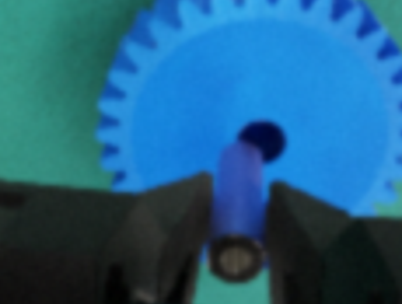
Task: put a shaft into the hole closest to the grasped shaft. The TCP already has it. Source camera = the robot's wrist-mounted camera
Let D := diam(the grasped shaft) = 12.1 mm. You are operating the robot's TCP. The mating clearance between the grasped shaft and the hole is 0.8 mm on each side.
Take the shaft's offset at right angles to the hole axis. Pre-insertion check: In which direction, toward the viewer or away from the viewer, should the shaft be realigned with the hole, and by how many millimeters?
Away from the viewer, 2.7 mm

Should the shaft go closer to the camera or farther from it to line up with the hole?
Farther

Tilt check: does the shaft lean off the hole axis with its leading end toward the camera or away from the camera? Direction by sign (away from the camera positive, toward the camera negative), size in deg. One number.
8

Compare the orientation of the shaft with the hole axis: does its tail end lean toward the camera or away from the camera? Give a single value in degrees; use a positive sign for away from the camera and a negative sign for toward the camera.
-8

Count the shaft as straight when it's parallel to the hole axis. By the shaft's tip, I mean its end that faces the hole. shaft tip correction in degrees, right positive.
-2

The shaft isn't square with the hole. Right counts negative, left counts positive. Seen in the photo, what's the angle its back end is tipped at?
2°

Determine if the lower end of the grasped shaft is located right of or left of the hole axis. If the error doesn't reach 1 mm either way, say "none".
left

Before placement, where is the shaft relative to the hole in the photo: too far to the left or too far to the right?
It's too far to the left.
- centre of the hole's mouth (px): (261, 142)
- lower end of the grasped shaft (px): (240, 161)
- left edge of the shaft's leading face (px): (218, 163)
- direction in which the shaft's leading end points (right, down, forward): [0.00, -0.23, 0.97]
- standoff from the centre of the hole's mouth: 14.6 mm
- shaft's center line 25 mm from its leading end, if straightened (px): (244, 212)
